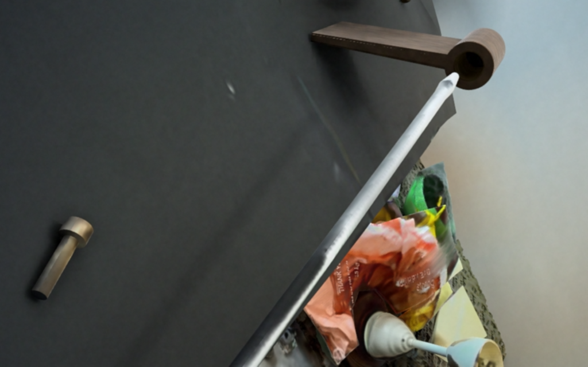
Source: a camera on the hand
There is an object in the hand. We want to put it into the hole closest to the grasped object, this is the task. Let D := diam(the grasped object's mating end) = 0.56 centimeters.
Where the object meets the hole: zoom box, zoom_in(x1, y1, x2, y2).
zoom_in(420, 10, 520, 110)
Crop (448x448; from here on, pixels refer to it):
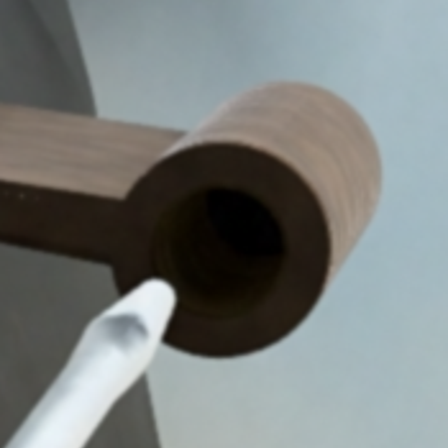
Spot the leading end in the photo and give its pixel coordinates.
(155, 298)
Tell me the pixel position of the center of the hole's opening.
(218, 251)
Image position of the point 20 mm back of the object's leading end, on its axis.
(90, 390)
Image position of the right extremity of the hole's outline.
(284, 256)
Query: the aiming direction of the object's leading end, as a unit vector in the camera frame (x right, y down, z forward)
[0.42, -0.46, 0.78]
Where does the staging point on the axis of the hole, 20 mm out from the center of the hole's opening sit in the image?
(181, 295)
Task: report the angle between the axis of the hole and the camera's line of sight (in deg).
13 deg
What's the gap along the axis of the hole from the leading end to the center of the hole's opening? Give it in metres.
Hard to tell from nearly end-on: probably 0.0000 to 0.0290 m. A look from the side would settle it.
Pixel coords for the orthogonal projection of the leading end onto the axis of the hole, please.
(188, 286)
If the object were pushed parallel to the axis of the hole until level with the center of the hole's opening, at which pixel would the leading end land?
(187, 262)
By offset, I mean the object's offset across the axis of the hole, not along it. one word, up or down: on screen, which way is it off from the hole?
down
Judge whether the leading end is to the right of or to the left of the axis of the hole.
left
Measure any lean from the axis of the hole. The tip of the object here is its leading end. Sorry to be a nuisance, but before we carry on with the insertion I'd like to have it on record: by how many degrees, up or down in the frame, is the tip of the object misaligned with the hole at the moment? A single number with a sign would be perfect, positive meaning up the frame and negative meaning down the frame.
+10°
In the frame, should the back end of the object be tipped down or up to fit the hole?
up
